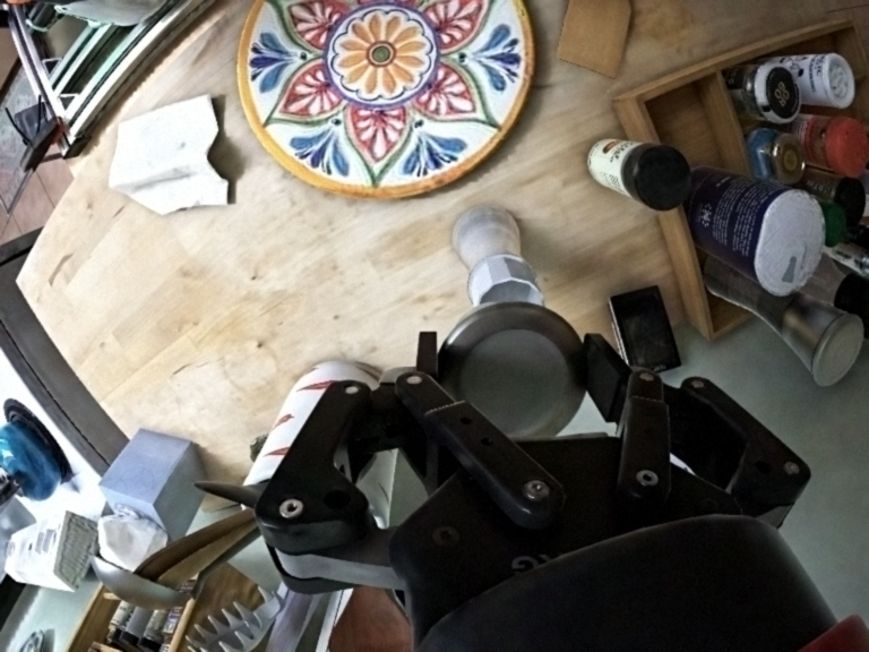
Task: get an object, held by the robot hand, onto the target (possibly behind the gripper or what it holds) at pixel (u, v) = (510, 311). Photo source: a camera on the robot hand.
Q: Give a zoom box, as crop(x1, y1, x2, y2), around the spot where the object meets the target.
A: crop(320, 280, 570, 530)
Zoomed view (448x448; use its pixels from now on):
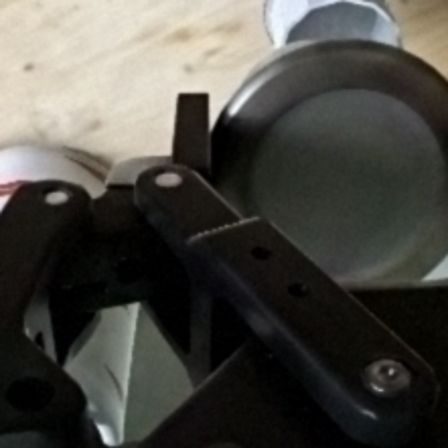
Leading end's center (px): x=311, y=117
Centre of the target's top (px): x=341, y=57
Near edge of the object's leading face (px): x=289, y=43
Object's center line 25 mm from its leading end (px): x=323, y=140
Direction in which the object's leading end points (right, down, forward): [0.01, -0.20, 0.98]
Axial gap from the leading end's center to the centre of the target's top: 23 mm
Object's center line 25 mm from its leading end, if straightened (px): x=320, y=162
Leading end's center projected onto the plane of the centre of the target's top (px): x=304, y=83

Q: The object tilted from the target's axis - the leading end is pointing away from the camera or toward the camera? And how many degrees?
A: 14.5° away

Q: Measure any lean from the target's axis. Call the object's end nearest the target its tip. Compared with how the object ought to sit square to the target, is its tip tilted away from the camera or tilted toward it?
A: Away from the camera

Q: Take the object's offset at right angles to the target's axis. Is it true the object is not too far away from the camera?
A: No

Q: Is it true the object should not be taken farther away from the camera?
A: Yes

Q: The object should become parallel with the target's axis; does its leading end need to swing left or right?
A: Right

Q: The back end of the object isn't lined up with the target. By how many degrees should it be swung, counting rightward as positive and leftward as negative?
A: -5.4°
